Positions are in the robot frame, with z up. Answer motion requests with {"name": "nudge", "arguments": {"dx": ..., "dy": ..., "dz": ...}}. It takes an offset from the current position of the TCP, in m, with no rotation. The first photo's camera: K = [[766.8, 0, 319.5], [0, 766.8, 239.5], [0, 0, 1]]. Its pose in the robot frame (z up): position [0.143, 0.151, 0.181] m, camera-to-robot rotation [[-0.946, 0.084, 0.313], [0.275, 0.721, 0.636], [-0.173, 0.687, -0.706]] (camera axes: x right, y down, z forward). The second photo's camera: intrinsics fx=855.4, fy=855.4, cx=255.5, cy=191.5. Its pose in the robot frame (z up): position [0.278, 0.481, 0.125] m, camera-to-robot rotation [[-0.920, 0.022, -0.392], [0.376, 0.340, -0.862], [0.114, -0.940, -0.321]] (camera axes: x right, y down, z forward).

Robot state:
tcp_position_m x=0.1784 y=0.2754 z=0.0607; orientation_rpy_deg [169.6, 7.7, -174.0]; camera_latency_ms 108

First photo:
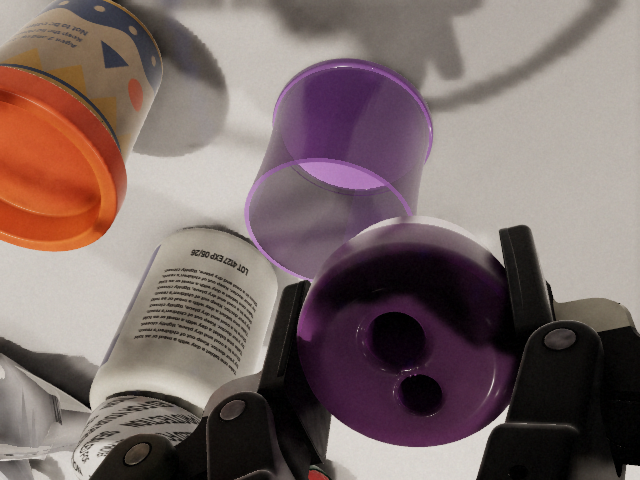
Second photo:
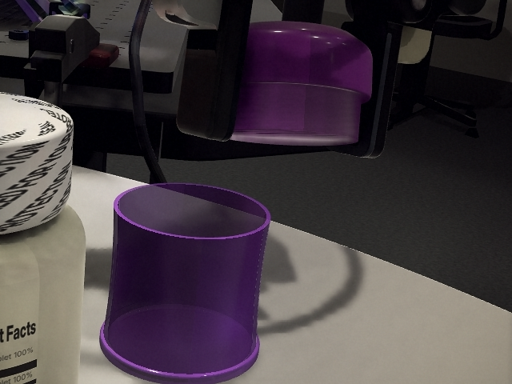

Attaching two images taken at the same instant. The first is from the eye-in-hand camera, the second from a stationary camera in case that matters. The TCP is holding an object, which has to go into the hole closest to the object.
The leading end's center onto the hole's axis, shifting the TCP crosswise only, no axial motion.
{"name": "nudge", "arguments": {"dx": 0.0232, "dy": -0.0046, "dz": 0.0000}}
